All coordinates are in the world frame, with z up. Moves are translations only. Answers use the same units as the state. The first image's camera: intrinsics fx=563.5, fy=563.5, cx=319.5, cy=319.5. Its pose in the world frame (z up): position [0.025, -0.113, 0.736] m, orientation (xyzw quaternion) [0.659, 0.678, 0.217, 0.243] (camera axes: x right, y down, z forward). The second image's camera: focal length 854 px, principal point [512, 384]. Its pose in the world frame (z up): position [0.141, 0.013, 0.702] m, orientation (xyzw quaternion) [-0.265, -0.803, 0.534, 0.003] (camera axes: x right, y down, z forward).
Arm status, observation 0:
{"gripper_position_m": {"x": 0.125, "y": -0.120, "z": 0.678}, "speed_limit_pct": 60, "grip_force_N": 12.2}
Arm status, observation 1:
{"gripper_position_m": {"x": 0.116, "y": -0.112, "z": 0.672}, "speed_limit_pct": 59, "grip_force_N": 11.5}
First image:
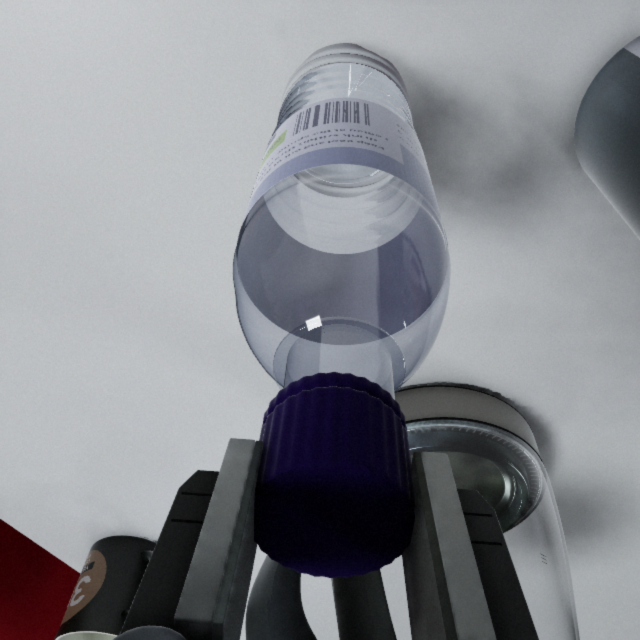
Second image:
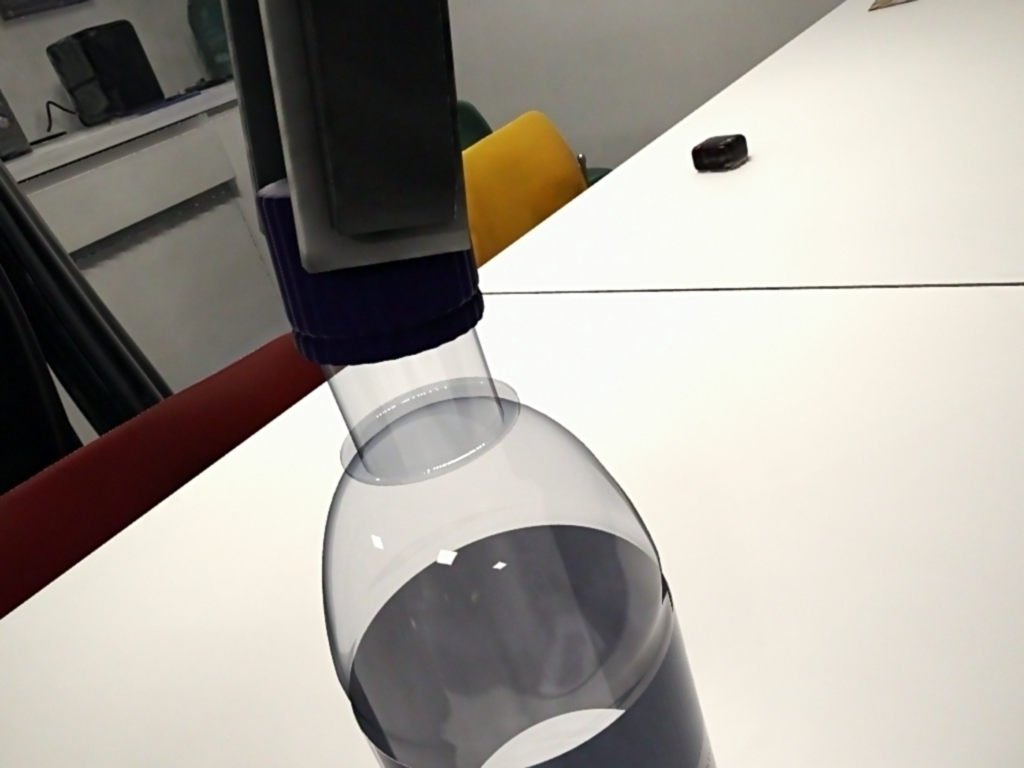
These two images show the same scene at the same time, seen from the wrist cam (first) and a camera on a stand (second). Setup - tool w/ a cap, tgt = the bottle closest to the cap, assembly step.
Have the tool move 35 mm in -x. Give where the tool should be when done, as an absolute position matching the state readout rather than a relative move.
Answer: {"x": 0.081, "y": -0.112, "z": 0.672}
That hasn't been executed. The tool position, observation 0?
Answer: {"x": 0.125, "y": -0.120, "z": 0.678}
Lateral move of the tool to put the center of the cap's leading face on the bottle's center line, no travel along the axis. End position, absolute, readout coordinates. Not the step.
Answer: {"x": 0.116, "y": -0.111, "z": 0.672}
